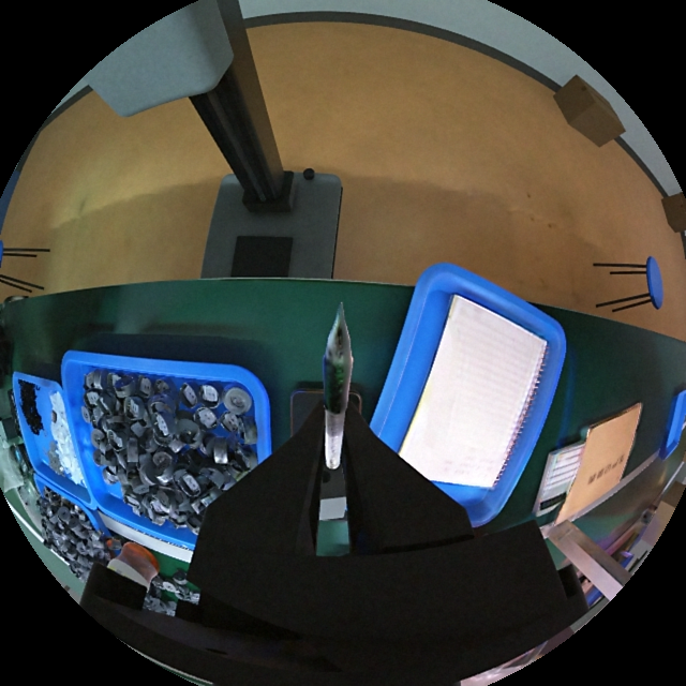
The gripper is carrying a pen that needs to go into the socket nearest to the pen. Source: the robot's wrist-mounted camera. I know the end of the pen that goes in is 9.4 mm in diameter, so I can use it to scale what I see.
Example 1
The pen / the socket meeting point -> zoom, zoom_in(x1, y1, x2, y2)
zoom_in(270, 420, 380, 530)
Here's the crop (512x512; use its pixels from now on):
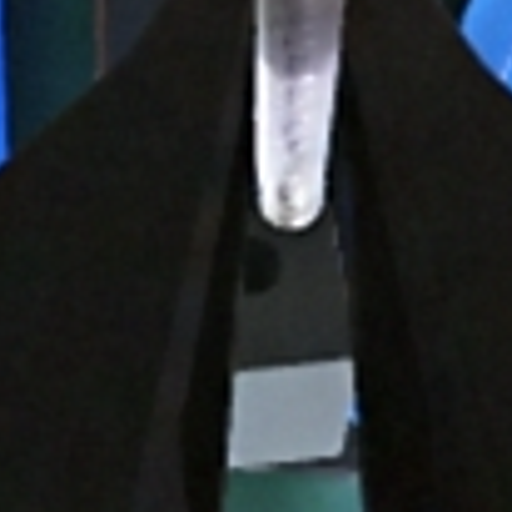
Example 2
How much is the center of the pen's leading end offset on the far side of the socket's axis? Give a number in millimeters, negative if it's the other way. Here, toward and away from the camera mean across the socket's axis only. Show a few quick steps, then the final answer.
Leading end at (290, 201), socket at (250, 265)
Gap along the axis ≈ 31.2 mm
Pushed straight in, it lands at (285, 287)
Its miss has a component of 20.1 px toward the camera
Scale that way ≈ 5.22 px/mm
Offset = 20.1 / 5.22 = 3.9 mm
Final answer: -3.9
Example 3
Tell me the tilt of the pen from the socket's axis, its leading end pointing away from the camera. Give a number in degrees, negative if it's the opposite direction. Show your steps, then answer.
If it were straight, the pen would be seen about 28° from end-on
It's seen about 17° from end-on
Its rear end leans 28 - 17 = 11° toward the camera, so its leading end points away from the camera
Final answer: 11
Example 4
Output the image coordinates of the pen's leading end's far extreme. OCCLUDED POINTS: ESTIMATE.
(290, 173)
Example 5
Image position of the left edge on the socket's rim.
(217, 264)
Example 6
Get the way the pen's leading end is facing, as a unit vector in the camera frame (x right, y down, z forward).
[-0.05, 0.69, 0.72]
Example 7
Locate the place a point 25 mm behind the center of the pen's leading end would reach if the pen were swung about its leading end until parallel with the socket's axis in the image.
(295, 111)
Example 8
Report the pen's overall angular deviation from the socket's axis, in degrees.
11
